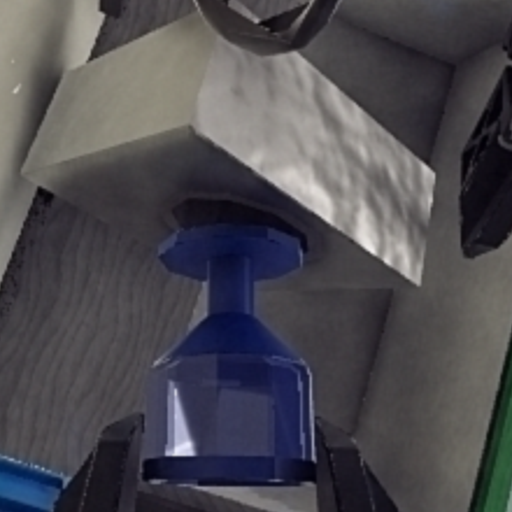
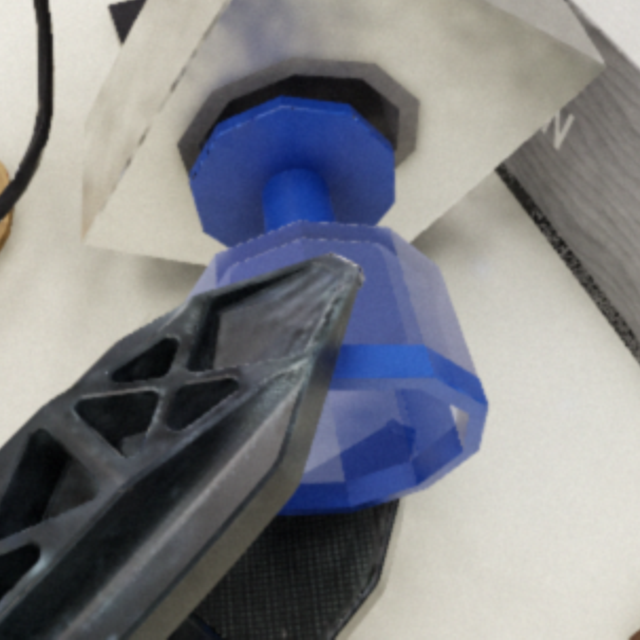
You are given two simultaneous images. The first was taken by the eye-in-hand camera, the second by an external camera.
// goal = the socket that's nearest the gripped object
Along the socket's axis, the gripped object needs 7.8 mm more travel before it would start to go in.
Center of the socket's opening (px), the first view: (239, 230)
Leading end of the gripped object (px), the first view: (230, 249)
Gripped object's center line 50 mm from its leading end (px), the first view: (230, 425)
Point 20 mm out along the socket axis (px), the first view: (223, 291)
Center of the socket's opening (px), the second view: (302, 147)
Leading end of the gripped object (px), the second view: (293, 182)
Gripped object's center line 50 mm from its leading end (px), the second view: (326, 382)
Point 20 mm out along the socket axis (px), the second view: (319, 224)
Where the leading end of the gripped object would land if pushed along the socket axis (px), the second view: (287, 153)
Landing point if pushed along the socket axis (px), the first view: (237, 226)
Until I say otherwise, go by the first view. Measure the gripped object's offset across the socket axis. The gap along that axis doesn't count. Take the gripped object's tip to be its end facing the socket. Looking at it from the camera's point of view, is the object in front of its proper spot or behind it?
front
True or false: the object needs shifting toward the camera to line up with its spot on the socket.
False
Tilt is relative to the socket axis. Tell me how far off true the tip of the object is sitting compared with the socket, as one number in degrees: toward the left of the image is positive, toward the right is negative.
14°
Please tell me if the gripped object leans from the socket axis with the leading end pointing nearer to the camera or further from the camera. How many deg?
Further, 1°
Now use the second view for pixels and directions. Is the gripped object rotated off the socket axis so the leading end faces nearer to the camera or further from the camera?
Further
